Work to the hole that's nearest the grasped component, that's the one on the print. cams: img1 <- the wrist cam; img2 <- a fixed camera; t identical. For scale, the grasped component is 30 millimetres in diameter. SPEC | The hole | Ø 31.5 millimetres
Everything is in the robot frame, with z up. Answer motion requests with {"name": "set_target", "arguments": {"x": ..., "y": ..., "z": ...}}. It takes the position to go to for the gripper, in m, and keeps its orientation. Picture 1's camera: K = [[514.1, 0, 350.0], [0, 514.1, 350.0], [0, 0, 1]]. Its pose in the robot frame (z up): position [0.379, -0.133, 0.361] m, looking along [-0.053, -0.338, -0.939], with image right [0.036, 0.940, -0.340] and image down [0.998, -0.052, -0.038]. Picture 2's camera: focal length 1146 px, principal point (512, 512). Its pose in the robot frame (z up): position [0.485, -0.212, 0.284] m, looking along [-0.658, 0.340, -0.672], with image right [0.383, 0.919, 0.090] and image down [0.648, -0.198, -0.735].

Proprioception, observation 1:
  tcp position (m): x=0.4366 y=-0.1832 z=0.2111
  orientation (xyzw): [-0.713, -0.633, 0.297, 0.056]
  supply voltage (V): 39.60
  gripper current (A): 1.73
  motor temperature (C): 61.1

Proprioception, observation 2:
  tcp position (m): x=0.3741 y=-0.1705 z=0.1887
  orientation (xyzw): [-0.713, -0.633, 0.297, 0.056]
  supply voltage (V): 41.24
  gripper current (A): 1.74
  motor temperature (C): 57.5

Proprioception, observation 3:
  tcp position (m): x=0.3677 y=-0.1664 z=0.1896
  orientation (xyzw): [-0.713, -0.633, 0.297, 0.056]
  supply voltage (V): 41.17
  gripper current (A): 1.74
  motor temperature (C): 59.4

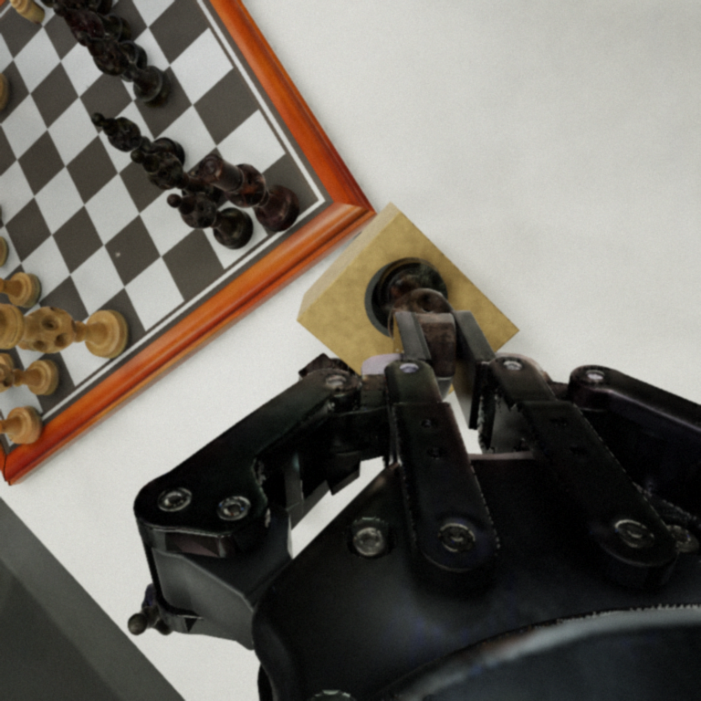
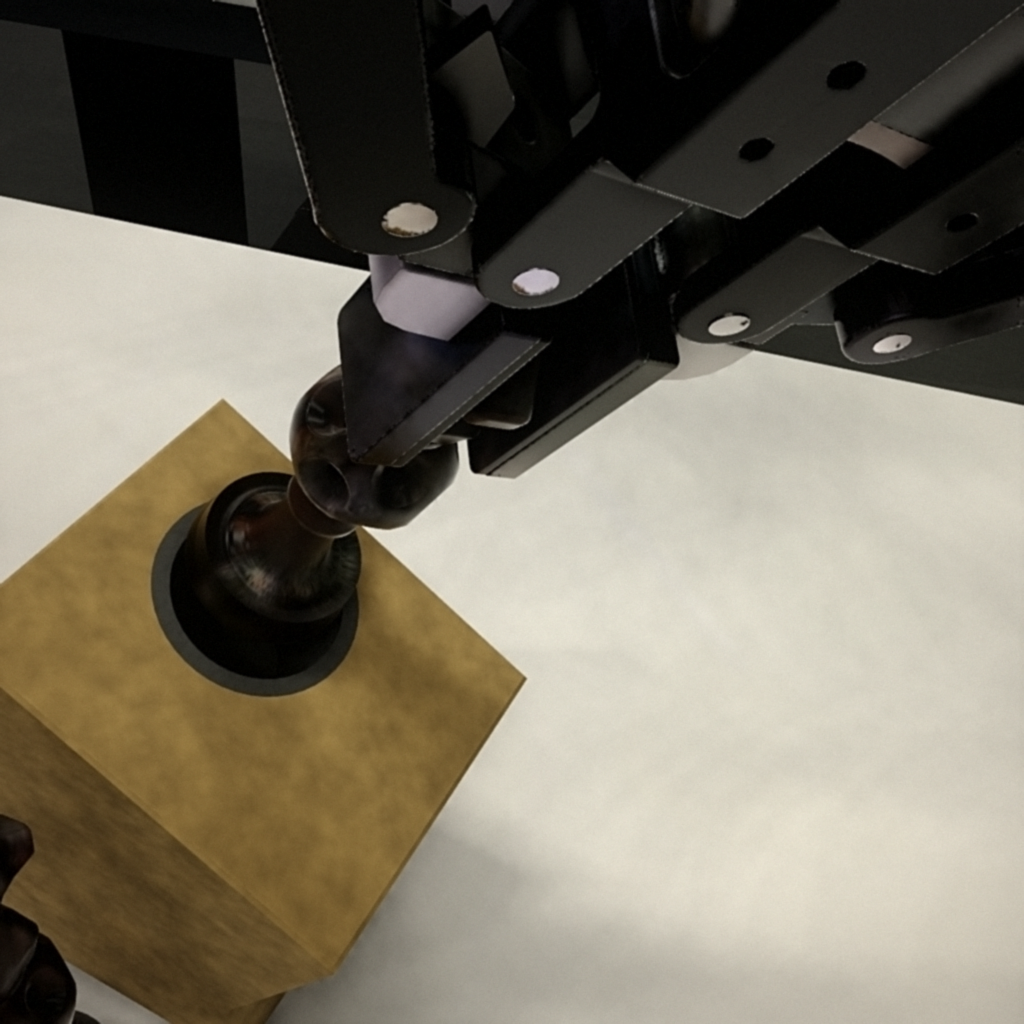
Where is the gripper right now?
x=0.3677 y=-0.1664 z=0.1896
